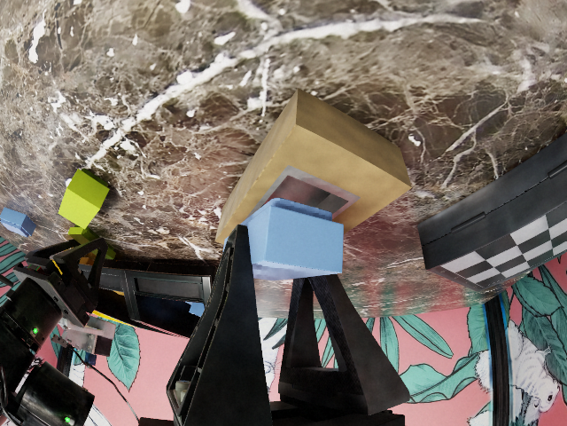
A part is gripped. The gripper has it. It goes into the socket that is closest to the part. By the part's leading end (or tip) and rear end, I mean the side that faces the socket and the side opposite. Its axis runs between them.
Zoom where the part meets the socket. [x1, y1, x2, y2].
[60, 0, 380, 320]
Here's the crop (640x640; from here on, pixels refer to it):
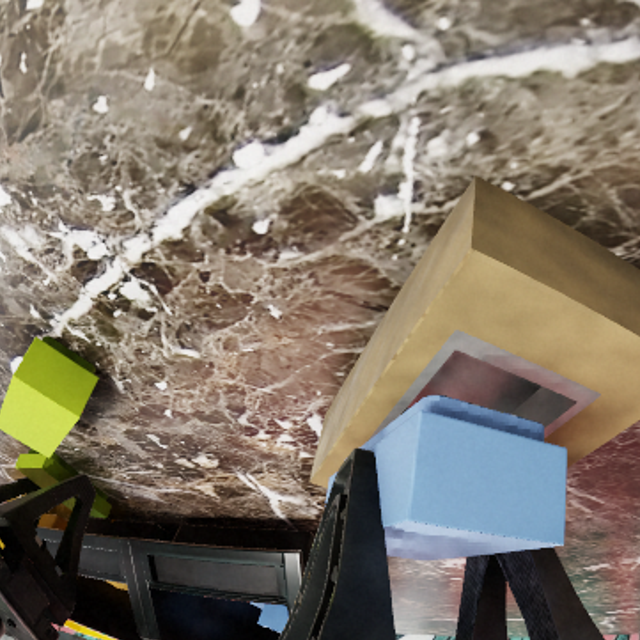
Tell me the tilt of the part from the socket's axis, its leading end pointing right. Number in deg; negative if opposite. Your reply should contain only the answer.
0
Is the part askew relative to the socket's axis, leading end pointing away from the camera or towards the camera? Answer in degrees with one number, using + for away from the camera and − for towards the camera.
-14
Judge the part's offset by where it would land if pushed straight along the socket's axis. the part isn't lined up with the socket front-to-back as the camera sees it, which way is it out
forward, toward the camera
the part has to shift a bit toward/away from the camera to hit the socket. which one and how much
away, 17.9 mm
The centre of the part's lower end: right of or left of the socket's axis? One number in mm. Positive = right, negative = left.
-5.8
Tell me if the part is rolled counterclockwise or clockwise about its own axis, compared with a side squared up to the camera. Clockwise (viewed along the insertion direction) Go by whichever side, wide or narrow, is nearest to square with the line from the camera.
Clockwise
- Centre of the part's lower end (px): (429, 445)
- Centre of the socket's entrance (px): (452, 440)
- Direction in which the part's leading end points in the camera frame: [0.09, -0.94, 0.34]
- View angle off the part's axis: 72°
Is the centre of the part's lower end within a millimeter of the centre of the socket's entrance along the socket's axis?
No
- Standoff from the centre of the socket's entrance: 13.2 mm
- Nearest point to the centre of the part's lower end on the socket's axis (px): (449, 483)
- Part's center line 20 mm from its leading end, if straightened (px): (421, 524)
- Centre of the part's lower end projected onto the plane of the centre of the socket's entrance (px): (434, 400)
